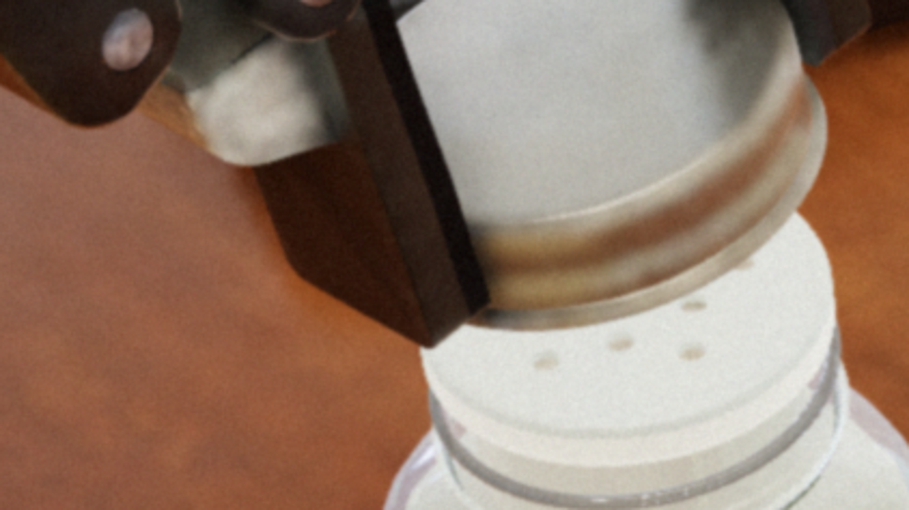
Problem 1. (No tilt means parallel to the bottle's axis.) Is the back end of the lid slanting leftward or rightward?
It slants leftward.
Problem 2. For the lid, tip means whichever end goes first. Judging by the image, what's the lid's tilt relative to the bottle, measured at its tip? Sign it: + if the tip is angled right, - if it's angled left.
7°
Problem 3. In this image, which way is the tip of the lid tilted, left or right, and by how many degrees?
Right, 7 degrees
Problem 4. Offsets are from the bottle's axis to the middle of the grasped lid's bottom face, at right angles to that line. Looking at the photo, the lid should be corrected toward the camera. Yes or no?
No
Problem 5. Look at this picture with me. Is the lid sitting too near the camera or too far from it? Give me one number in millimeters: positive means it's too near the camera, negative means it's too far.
+1.6 mm
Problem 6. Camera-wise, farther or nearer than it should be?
Nearer
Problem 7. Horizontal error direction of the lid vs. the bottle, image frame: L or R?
L
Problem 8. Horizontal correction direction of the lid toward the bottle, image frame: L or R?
R
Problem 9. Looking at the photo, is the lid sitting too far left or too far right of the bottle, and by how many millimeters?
Too far left, 1.3 mm
